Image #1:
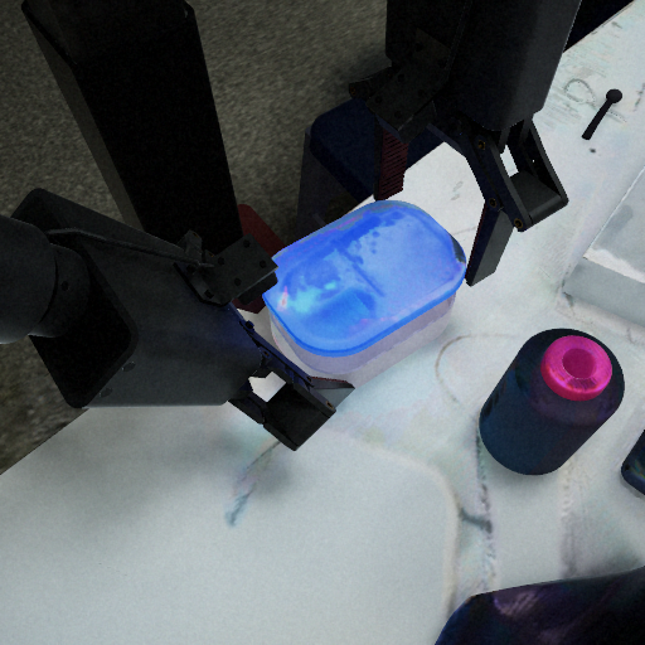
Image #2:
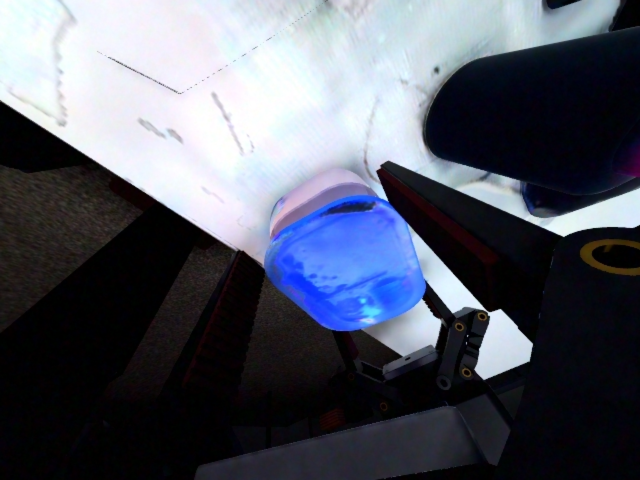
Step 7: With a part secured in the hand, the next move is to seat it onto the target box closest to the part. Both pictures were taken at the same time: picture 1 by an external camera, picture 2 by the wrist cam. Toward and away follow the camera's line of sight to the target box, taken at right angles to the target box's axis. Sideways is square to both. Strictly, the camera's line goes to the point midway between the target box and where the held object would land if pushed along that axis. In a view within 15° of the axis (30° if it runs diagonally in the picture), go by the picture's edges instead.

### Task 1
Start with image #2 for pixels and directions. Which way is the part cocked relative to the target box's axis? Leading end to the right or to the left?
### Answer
Right

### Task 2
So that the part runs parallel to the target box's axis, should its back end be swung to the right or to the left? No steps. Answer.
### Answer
Right
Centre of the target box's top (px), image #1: (362, 294)
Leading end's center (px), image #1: (363, 274)
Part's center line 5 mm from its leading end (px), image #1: (363, 270)
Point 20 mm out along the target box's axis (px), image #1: (363, 279)
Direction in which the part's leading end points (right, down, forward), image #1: [0.06, 0.55, 0.83]
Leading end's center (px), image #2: (352, 279)
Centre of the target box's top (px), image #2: (344, 257)
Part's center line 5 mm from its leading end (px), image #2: (354, 284)
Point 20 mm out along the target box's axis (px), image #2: (351, 274)
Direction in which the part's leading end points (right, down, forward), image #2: [-0.10, -0.61, 0.79]
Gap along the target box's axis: 25 mm
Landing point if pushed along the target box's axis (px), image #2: (343, 258)
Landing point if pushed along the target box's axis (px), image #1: (362, 293)

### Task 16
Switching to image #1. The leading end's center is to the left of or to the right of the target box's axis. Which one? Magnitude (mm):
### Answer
0 mm
